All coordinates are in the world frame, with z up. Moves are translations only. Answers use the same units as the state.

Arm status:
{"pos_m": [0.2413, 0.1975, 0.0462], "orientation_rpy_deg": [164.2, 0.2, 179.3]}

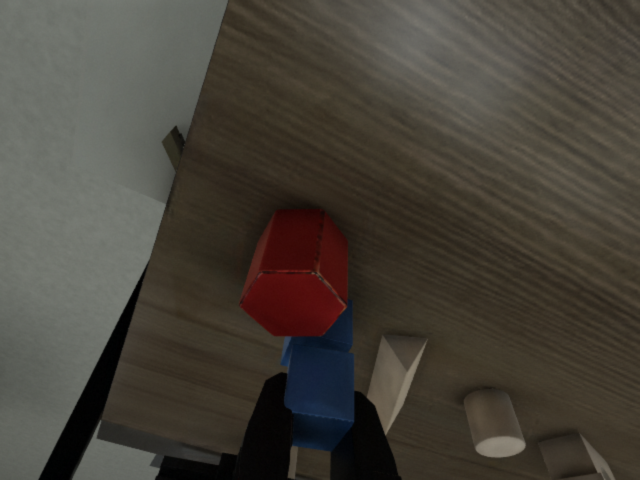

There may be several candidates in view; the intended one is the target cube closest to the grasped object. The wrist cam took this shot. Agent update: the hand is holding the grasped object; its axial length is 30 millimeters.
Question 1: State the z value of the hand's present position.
0.0462 m
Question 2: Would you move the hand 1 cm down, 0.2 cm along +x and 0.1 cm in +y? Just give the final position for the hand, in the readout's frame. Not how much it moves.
[0.2433, 0.1985, 0.0362]
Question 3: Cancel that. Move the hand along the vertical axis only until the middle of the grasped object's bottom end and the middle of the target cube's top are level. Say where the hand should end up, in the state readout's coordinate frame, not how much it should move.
[0.2413, 0.1975, 0.0348]
